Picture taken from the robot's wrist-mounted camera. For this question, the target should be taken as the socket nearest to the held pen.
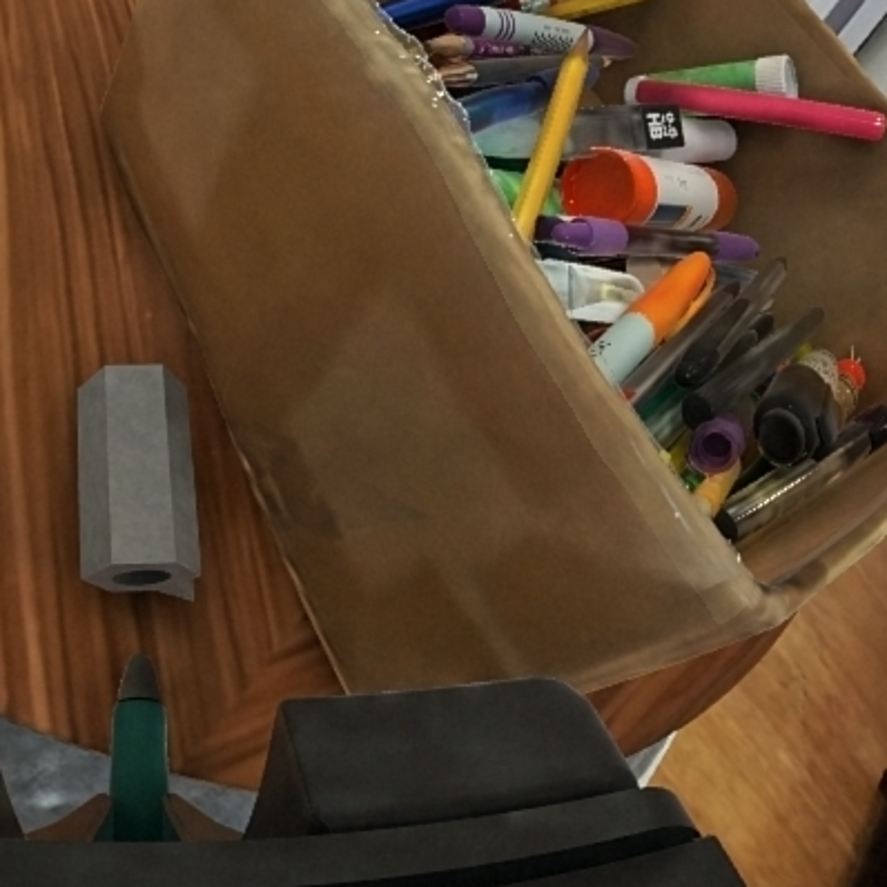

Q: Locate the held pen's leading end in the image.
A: (140, 655)
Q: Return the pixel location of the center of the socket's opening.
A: (141, 578)
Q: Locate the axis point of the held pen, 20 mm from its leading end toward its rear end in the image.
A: (139, 753)
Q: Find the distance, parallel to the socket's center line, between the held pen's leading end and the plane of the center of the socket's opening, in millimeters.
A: 15.4 mm
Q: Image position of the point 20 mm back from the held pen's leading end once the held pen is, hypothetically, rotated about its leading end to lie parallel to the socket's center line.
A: (146, 755)
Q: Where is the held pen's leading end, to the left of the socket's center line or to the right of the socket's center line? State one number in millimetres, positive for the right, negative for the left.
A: -1.1
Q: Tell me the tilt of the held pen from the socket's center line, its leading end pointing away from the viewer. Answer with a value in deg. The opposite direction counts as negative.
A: 10
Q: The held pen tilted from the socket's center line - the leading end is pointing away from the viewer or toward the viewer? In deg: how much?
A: away, 10°
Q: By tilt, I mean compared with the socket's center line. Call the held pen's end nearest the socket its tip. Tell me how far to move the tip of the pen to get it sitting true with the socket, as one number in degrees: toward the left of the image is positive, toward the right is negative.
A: 4°
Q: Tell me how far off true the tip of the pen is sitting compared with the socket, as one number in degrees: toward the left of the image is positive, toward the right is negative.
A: -4°
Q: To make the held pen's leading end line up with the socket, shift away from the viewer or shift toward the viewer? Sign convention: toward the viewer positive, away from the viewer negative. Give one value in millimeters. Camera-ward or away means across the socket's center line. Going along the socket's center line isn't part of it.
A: 1.9
